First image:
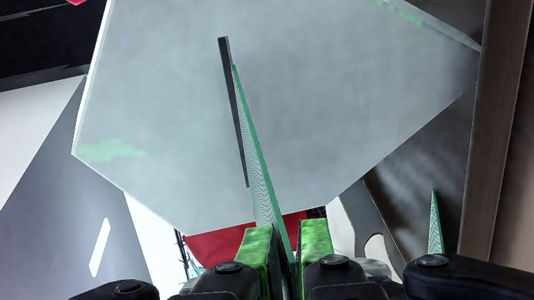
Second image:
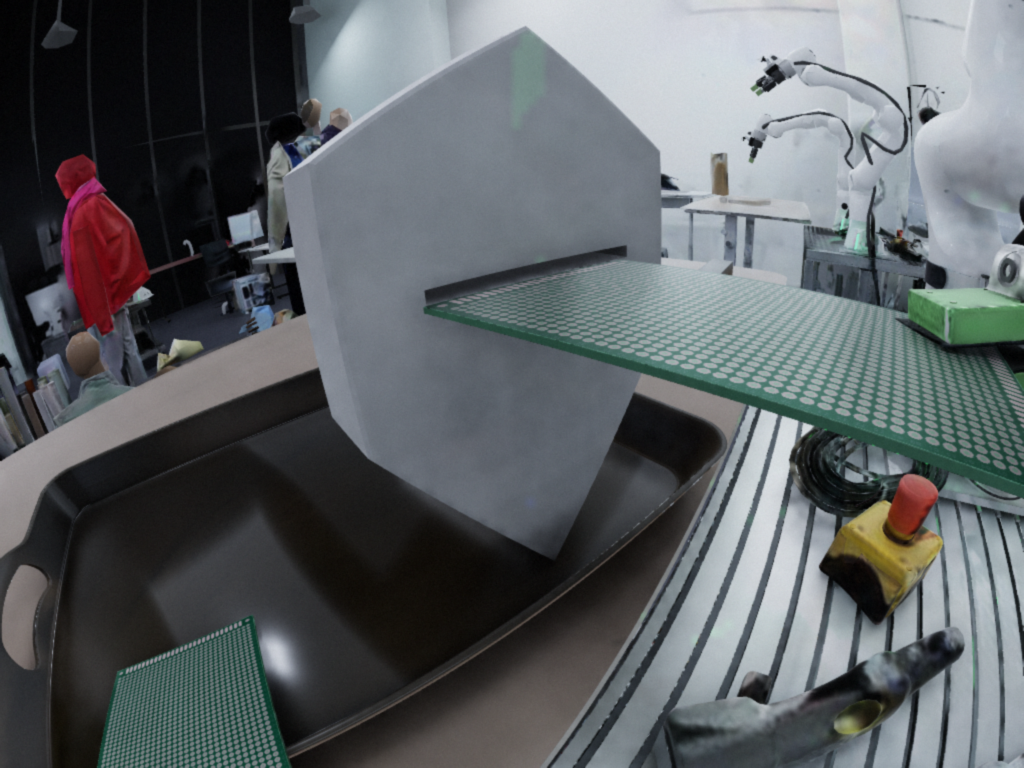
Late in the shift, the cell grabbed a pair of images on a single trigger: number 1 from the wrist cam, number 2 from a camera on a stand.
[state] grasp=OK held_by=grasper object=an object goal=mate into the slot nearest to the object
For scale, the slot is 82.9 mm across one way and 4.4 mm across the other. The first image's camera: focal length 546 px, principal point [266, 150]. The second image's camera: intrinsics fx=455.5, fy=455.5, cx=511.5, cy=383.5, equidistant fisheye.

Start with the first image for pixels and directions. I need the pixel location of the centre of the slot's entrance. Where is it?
[238, 119]
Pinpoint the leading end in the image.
[245, 145]
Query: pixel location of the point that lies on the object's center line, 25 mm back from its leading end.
[253, 176]
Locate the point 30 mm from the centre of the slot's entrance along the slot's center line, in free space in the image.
[248, 158]
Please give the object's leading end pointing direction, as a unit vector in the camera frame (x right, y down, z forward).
[-0.17, -0.51, 0.84]
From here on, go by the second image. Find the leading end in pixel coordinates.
[542, 279]
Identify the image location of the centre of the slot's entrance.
[544, 268]
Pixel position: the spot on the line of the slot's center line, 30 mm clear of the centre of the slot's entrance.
[622, 282]
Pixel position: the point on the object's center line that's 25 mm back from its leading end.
[617, 290]
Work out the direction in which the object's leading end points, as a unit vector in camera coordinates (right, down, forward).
[-0.69, -0.26, 0.67]
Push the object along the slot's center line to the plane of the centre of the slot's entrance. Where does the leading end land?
[522, 275]
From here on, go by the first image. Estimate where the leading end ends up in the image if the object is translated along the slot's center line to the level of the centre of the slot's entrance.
[242, 134]
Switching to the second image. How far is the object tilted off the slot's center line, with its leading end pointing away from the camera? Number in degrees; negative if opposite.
-5
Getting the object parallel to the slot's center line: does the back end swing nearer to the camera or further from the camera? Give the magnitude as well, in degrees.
5 degrees nearer
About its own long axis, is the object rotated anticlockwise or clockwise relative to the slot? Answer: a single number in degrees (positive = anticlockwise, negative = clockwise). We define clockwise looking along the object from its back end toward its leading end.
-2
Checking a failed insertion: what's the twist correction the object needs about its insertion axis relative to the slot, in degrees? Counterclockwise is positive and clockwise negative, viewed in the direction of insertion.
2°
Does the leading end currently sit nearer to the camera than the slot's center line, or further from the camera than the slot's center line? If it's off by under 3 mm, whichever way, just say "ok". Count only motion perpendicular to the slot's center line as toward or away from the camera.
Nearer
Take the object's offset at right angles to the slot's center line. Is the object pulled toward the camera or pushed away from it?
pulled
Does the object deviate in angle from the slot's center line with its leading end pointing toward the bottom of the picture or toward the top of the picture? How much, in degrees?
2 degrees down
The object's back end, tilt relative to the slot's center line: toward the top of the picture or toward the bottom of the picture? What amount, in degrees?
2 degrees up
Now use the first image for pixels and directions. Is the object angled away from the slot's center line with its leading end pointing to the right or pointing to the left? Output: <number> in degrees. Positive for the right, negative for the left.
0
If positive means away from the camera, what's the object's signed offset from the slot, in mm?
+8.9 mm
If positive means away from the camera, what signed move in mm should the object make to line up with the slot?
-8.9 mm
